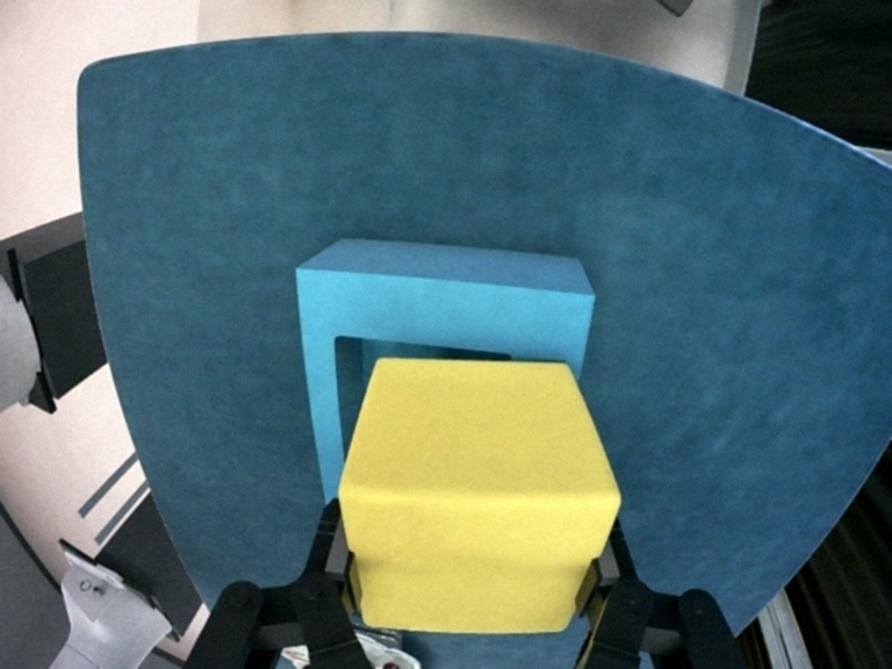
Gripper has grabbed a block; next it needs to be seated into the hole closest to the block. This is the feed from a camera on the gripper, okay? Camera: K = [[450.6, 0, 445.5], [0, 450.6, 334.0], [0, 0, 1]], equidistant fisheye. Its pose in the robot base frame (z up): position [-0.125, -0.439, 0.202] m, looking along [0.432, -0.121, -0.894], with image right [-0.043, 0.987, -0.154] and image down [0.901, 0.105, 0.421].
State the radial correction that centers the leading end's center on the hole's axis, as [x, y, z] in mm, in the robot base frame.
[1.9, -22.1, 0.0]
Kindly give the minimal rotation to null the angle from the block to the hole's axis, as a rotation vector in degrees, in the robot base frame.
[7, 0, 0]
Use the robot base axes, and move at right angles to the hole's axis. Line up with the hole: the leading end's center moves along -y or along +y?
-y
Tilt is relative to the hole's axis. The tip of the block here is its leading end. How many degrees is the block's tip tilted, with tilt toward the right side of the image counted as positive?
-6.8°
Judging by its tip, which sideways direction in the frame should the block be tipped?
Right
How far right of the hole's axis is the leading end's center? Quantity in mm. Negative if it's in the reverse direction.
21.5
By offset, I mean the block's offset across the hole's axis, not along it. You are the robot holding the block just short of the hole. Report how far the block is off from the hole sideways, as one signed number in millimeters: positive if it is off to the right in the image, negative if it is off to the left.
+21.5 mm
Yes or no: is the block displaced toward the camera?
Yes
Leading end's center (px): [468, 435]
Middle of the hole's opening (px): [418, 418]
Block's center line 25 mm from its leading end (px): [468, 478]
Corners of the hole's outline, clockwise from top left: [332, 334], [513, 354], [494, 489], [345, 467]
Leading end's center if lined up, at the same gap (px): [413, 431]
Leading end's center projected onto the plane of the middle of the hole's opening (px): [470, 422]
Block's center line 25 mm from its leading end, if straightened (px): [460, 477]
